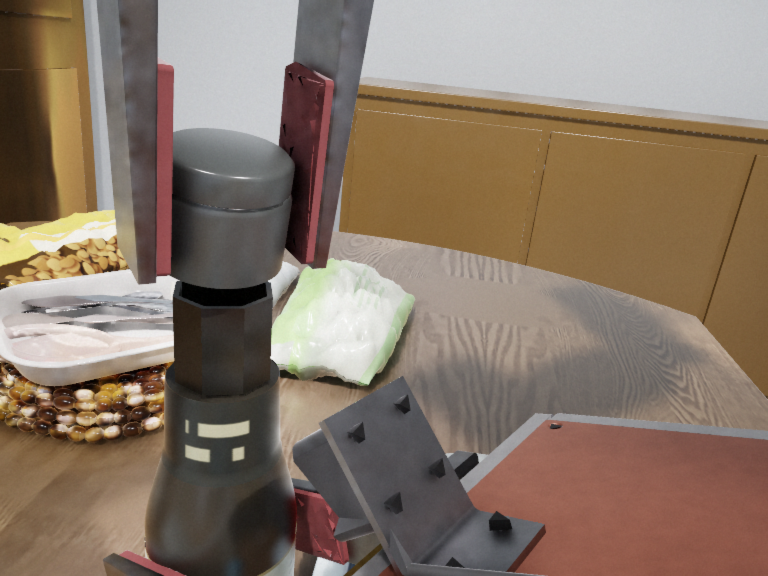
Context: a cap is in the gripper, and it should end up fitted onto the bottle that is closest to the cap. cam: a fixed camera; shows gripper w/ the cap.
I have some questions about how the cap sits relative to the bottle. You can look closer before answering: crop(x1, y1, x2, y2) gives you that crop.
crop(130, 40, 430, 340)
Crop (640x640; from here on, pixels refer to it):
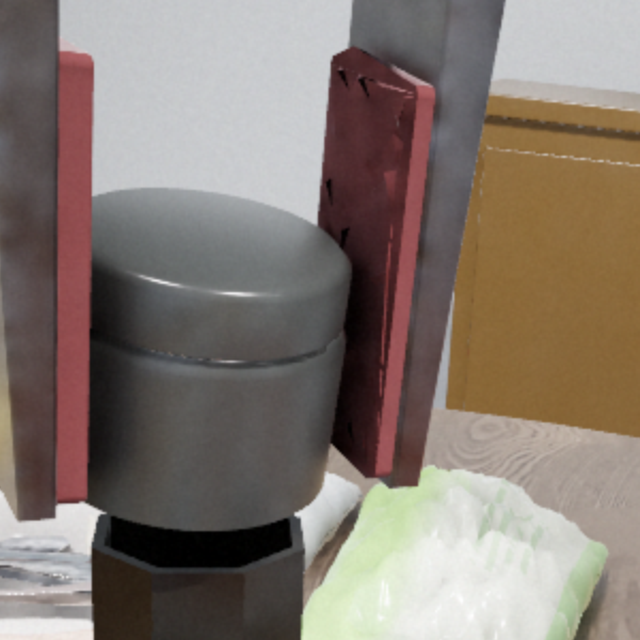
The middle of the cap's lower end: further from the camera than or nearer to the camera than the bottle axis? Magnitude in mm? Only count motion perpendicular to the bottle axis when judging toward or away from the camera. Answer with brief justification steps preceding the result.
Leading end at (188, 458), bottle at (200, 531)
Gap along the axis ≈ 10.0 mm
Pushed straight on, it lands at (188, 539)
Its miss has a component of 8.3 px nearer to the camera
Scale that way ≈ 3.22 px/mm
Offset = 8.3 / 3.22 = 2.6 mm
Final answer: nearer, 2.6 mm
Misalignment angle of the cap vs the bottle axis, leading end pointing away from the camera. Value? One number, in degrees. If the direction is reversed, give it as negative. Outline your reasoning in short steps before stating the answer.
If it were straight, the cap would be seen about 71° from end-on
It's seen about 61° from end-on
Its tail end leans 71 - 61 = 10° nearer to the camera, so its leading end points further from the camera
Final answer: 10
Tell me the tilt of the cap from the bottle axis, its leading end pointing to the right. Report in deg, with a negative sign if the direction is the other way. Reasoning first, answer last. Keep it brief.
Leading end at (188, 458)
20 mm back along its center line: (203, 295)
If it were straight, that would be at (188, 284)
The difference has a component of 15.4 px to the right
At about 9.6 px/mm, that's 15.4 / 9.6 = 1.6 mm
Its tail end leans asin(1.6 / 20) = 5° that way, so its leading end points to the left
Final answer: -5
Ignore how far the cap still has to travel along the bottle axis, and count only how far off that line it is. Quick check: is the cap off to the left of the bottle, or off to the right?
It's off to the left.
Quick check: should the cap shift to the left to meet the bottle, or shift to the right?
It should shift to the right.
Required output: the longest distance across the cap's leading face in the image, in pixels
283 px
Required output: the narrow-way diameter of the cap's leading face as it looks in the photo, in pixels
131 px
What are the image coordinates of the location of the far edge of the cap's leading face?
(190, 398)
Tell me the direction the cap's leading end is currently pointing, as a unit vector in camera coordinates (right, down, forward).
[-0.21, 0.85, 0.49]
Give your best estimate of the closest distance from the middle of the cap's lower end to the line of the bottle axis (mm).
2.9 mm
